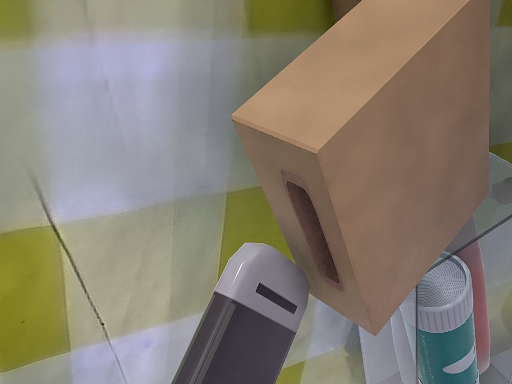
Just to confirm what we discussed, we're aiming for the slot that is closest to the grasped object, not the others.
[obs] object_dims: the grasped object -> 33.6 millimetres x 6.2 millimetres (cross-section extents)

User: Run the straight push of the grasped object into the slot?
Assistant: Not yet. Tilt the grasped object's rear end 19 degrees left and 8 degrees to the near side, pivoting on its leading end. Move the grasped object 2.0 mm right and 10.3 mm to the near side. Then push it straight in.
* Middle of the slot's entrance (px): (315, 236)
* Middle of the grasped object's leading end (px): (283, 257)
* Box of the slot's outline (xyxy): [282, 178, 342, 286]
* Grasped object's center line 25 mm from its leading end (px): (239, 358)
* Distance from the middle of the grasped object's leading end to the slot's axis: 10.4 mm
